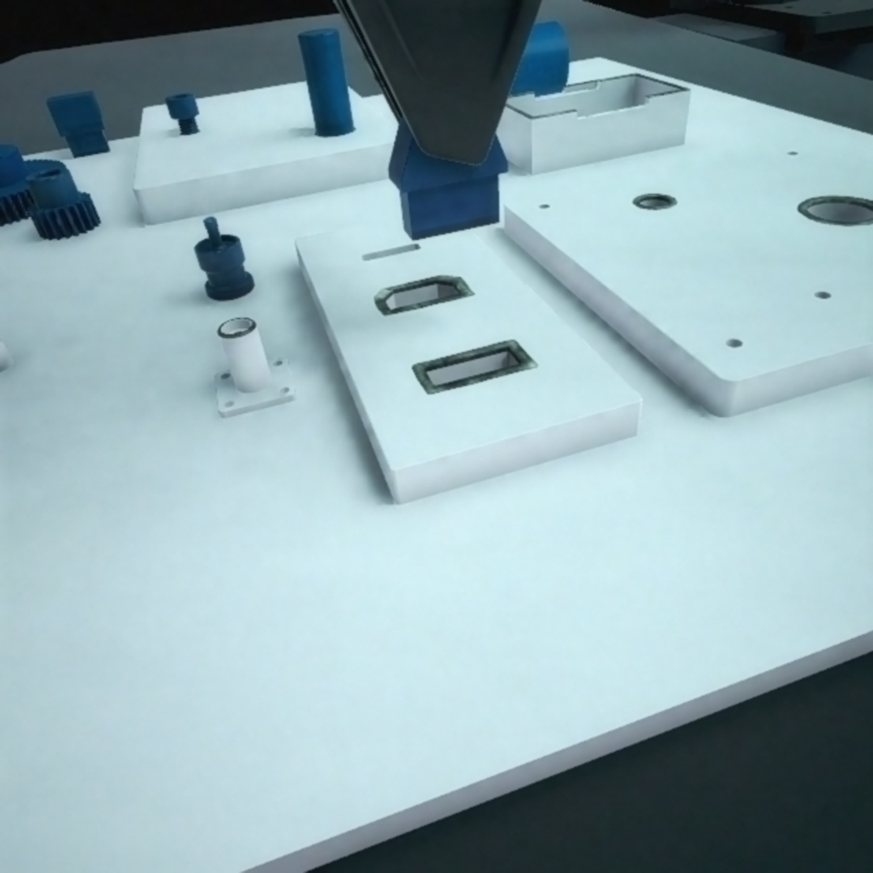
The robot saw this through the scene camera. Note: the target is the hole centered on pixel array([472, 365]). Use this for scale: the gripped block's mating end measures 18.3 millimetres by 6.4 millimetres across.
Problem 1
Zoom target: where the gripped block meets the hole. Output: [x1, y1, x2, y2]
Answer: [340, 100, 660, 420]
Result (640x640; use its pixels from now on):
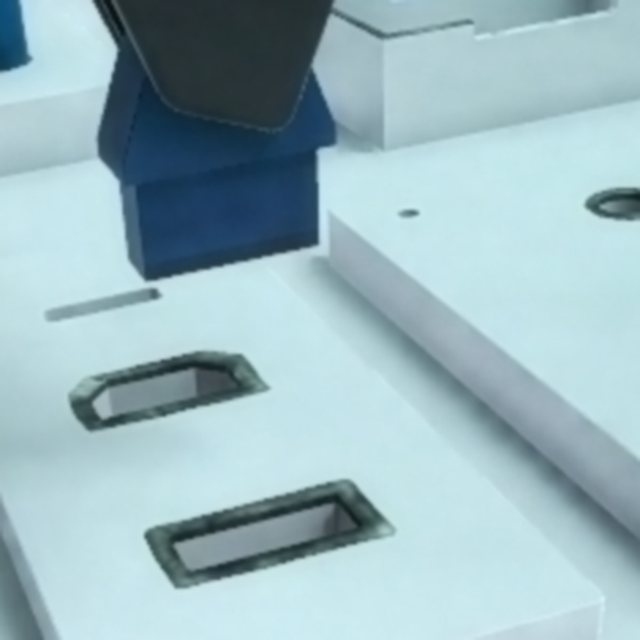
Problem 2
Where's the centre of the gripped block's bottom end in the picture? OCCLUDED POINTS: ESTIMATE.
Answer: [223, 252]
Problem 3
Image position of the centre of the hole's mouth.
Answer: [265, 531]
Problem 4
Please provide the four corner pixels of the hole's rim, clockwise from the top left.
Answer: [166, 535], [337, 492], [365, 526], [188, 572]
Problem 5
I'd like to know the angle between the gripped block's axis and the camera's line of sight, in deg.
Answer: 68 degrees
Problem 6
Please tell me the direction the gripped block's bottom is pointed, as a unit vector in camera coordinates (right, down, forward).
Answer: [0.08, 0.77, 0.63]
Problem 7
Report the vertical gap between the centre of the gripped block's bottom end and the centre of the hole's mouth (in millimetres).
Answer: 25.1 mm
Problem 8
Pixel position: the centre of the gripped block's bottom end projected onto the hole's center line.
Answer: [249, 302]
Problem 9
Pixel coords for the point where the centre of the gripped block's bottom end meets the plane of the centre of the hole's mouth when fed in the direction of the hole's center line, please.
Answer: [240, 470]
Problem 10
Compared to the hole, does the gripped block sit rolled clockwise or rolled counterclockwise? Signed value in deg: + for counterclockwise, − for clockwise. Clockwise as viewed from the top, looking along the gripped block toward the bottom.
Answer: 0
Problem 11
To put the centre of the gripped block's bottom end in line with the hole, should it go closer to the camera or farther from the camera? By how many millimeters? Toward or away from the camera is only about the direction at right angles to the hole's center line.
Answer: closer, 12.8 mm
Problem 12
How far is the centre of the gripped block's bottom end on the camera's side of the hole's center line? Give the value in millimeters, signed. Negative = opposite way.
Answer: -12.8
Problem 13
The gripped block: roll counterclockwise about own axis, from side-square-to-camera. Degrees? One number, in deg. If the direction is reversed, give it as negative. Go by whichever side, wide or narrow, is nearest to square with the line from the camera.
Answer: 18
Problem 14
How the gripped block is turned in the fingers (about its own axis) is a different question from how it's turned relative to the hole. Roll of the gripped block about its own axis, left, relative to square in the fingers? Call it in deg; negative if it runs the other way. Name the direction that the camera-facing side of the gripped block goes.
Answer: 0
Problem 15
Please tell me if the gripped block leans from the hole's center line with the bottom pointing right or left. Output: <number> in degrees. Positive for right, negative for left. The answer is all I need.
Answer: -1
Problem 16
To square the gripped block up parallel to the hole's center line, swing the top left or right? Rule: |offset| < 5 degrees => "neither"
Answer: neither
